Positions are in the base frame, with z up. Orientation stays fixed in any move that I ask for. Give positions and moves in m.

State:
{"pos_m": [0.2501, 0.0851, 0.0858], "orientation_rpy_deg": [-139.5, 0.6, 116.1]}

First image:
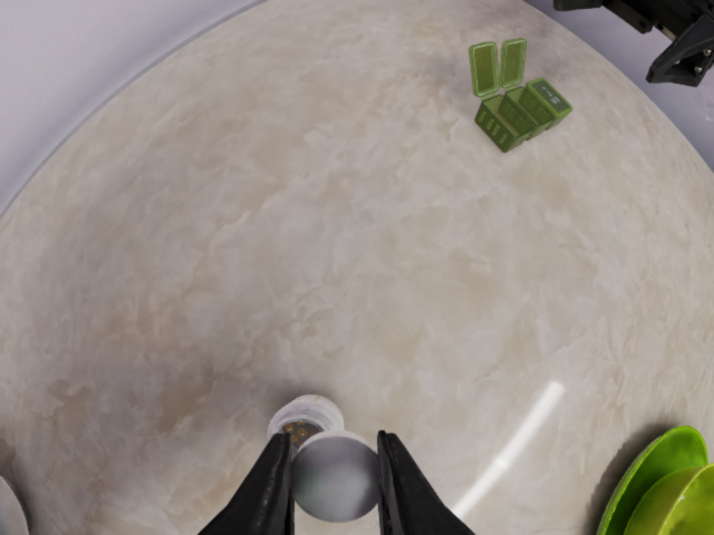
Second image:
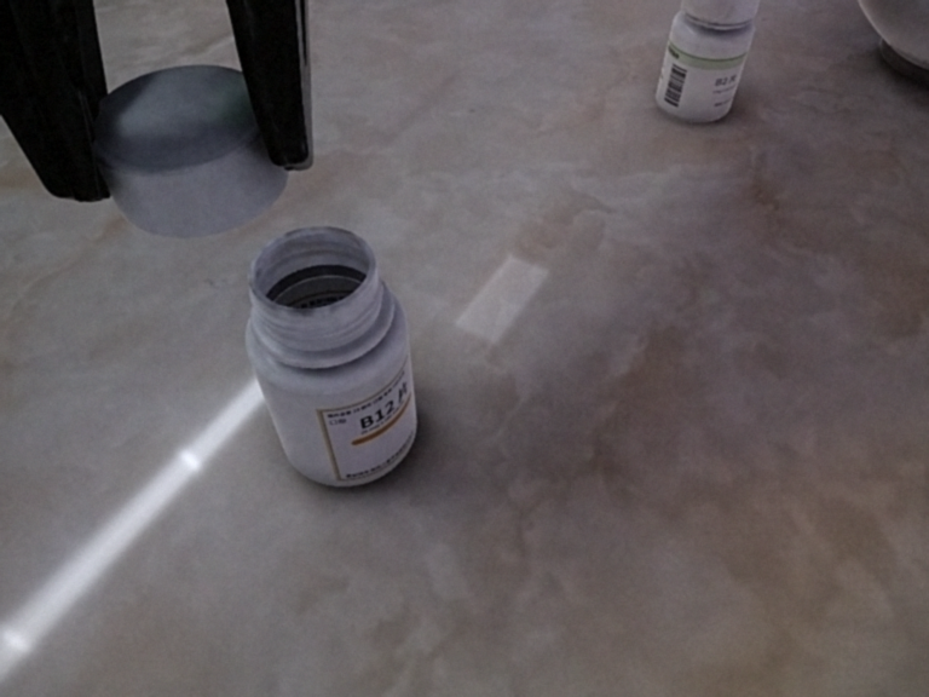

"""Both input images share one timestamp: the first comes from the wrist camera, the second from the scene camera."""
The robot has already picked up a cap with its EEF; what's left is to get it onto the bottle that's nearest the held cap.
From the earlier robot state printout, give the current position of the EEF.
[0.2501, 0.0851, 0.0858]
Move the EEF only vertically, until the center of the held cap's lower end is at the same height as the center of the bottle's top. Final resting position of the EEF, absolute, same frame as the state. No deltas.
[0.2501, 0.0851, 0.0651]
